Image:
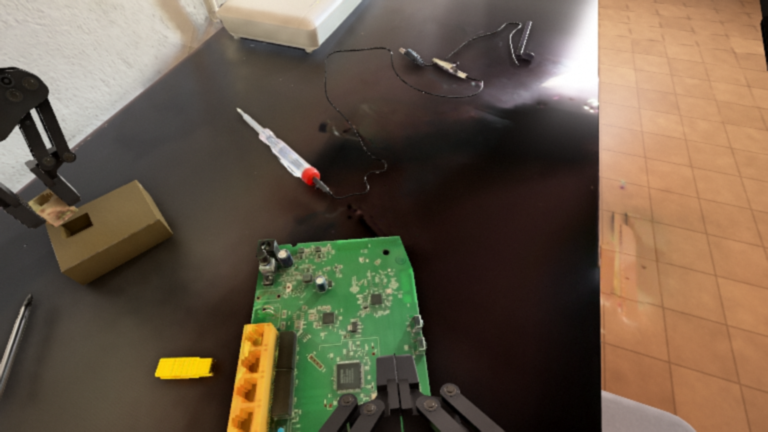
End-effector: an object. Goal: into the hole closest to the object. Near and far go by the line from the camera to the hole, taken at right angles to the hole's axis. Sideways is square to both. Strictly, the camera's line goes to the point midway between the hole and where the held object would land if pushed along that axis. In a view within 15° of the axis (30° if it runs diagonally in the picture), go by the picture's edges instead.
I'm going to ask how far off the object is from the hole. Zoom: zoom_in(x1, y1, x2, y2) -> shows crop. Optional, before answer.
zoom_in(0, 190, 100, 290)
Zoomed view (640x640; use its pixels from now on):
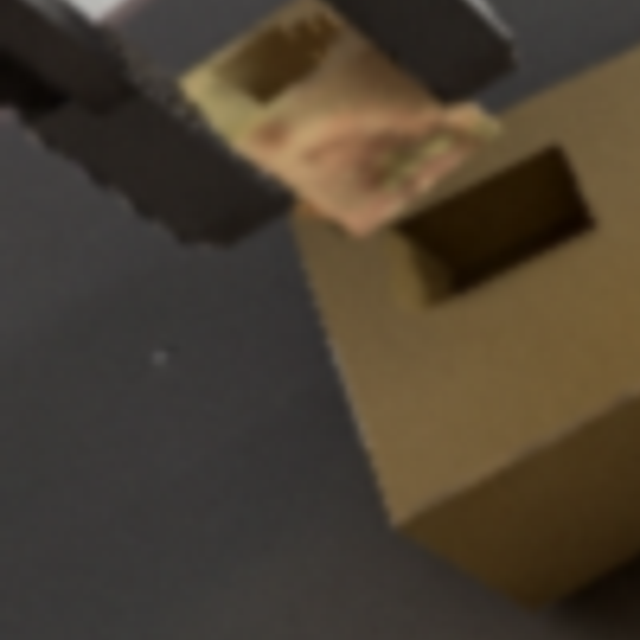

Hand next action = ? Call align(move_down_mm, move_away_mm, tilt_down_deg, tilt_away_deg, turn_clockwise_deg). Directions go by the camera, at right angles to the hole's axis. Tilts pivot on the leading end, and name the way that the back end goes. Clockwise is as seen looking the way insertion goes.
align(-0.4, 0.2, 0, -2, 21)

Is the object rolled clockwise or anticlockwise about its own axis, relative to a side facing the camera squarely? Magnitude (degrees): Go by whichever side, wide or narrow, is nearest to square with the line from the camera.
Anticlockwise, 5 deg

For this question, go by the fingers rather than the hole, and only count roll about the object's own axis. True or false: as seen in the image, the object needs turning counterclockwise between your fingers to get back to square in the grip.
False

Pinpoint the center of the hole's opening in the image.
[484, 230]

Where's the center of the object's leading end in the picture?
[392, 162]

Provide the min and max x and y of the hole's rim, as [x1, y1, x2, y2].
[386, 144, 592, 313]

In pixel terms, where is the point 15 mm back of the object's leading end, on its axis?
[276, 70]

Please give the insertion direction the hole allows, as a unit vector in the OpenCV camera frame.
[0.02, 0.59, 0.81]

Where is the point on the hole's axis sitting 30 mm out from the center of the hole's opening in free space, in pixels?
[264, 55]

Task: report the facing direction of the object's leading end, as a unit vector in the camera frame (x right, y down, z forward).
[0.04, 0.61, 0.79]

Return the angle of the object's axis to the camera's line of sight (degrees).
56 deg

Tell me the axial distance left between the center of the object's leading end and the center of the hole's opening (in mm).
13 mm

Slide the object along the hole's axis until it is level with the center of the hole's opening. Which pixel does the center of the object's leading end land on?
[481, 233]

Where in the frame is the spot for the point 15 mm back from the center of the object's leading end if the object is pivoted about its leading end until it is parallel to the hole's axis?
[278, 72]
